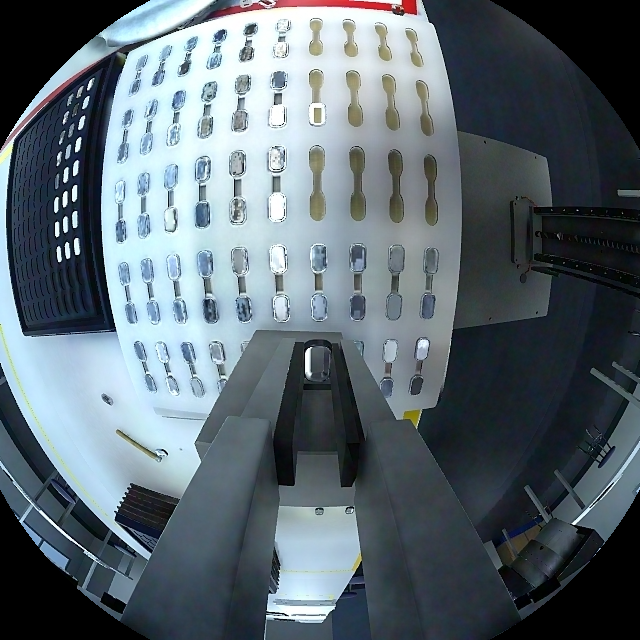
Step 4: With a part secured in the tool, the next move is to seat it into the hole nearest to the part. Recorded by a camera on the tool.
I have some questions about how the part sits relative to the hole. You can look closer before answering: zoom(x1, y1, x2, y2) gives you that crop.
zoom(270, 300, 380, 410)
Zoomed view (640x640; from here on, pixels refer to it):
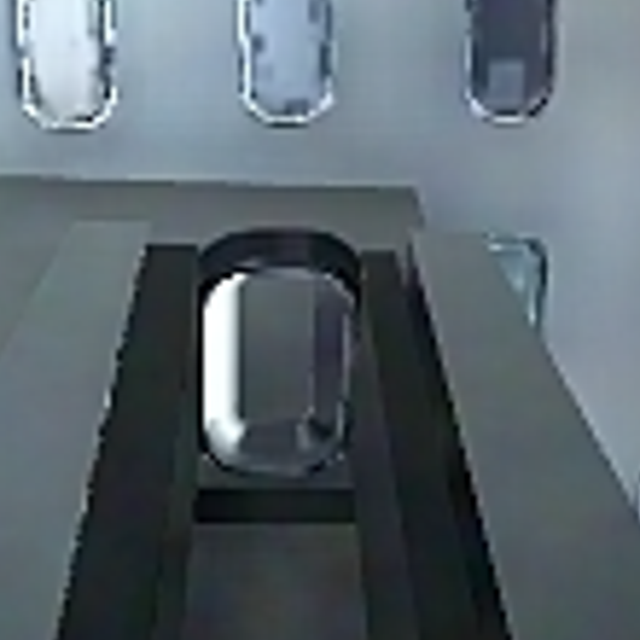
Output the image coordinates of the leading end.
(272, 467)
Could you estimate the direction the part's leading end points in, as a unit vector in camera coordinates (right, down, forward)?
[-0.03, 0.88, 0.48]
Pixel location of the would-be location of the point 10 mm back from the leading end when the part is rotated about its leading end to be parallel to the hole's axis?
(278, 312)
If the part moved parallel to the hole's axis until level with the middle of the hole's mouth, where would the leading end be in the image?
(270, 526)
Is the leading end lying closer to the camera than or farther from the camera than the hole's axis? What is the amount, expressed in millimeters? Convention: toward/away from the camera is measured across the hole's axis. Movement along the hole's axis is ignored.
2.2 mm closer
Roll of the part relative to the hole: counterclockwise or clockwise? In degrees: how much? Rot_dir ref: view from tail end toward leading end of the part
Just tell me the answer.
2° counterclockwise
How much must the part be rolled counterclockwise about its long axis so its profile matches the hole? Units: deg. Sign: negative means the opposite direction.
-2
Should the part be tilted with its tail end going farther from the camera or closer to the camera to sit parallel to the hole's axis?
Farther
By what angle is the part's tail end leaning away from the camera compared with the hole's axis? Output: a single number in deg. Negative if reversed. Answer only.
-11
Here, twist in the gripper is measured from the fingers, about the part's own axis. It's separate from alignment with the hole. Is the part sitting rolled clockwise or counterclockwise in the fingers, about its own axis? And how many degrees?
3° counterclockwise
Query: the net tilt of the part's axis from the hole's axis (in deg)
11
